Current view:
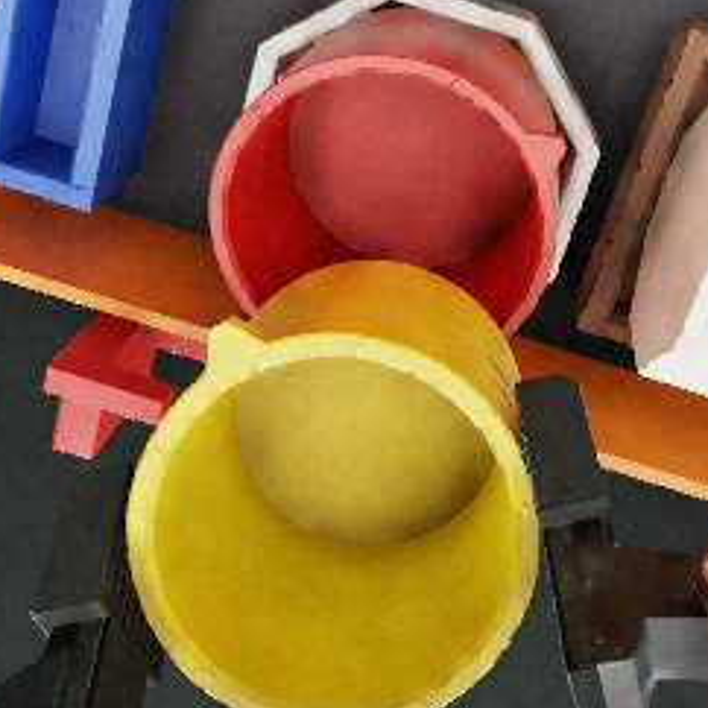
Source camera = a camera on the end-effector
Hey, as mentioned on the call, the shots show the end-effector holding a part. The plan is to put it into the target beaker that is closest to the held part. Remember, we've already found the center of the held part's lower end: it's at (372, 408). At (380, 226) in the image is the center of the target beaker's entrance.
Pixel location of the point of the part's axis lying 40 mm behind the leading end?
(336, 525)
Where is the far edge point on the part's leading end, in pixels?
(321, 544)
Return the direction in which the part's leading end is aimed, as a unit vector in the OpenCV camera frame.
[0.00, -0.06, 1.00]
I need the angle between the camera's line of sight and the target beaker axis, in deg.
24.7 degrees
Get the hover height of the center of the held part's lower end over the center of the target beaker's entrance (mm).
7 mm
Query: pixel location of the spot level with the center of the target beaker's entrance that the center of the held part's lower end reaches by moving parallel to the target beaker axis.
(380, 382)
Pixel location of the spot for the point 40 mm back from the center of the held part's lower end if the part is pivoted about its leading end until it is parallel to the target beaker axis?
(313, 595)
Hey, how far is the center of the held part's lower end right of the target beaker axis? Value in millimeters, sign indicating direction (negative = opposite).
+9
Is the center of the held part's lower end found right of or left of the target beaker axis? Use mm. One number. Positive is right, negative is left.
+9
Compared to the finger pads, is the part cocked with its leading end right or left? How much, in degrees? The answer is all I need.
Left, 0.1 degrees
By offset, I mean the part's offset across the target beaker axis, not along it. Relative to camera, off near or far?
Far
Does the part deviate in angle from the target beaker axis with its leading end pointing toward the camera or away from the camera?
Away
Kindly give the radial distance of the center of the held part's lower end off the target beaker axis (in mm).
28 mm
